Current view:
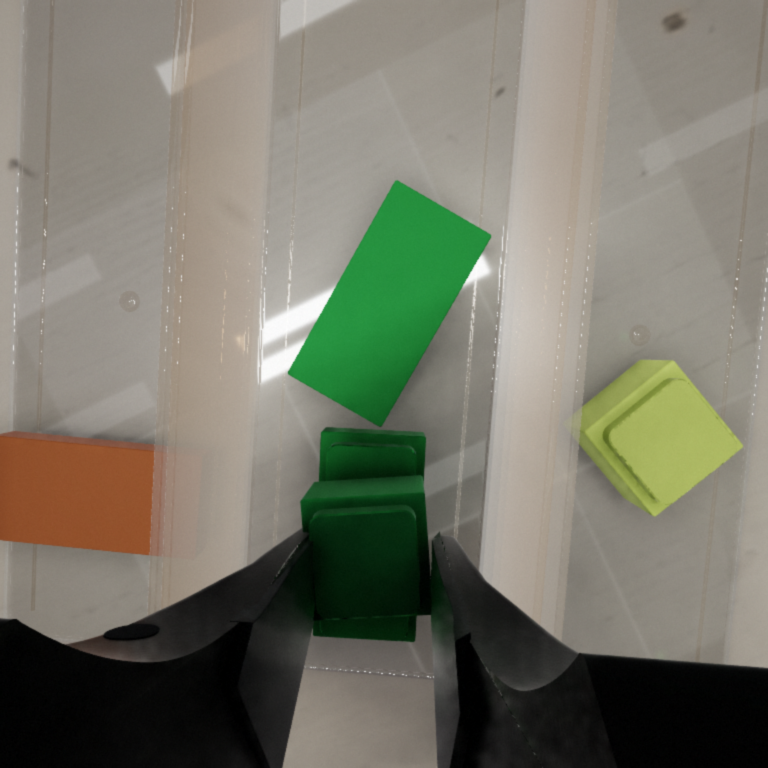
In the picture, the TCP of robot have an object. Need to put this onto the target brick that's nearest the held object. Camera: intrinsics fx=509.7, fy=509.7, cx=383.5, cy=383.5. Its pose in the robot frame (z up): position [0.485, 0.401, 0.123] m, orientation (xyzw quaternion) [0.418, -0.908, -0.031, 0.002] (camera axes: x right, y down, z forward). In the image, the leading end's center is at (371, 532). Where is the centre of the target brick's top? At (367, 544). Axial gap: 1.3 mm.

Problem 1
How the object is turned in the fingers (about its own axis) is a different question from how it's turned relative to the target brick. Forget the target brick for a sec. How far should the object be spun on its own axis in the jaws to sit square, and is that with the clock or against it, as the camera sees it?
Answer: 6 degrees with the clock
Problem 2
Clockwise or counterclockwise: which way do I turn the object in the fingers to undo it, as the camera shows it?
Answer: clockwise
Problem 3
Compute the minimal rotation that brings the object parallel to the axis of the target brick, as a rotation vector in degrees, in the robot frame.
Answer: [1, -1, 0]
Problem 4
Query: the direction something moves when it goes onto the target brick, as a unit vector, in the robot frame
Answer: [0.00, 0.00, -1.00]
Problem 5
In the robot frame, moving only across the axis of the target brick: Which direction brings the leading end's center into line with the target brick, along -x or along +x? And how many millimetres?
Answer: 2.3 mm -x
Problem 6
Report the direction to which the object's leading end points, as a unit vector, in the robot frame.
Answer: [-0.02, -0.01, -1.00]
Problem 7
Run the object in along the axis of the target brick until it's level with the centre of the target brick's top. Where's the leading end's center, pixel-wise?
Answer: (371, 530)
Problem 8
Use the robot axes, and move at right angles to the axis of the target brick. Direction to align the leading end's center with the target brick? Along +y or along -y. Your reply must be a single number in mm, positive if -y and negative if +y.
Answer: -3.6
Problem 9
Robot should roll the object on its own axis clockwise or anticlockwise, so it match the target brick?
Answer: clockwise
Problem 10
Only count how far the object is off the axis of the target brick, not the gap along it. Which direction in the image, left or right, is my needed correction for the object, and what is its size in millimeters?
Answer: Left, 0.7 mm
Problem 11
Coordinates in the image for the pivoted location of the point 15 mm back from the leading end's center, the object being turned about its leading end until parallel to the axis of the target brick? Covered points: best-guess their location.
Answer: (368, 551)
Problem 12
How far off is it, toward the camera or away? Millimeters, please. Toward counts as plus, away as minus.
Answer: +4.3 mm
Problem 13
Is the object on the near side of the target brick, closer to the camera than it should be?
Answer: Yes
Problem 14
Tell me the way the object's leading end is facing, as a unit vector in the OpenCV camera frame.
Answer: [0.04, -0.06, 1.00]
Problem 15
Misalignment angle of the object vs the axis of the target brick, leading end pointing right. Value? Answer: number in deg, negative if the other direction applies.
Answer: 1
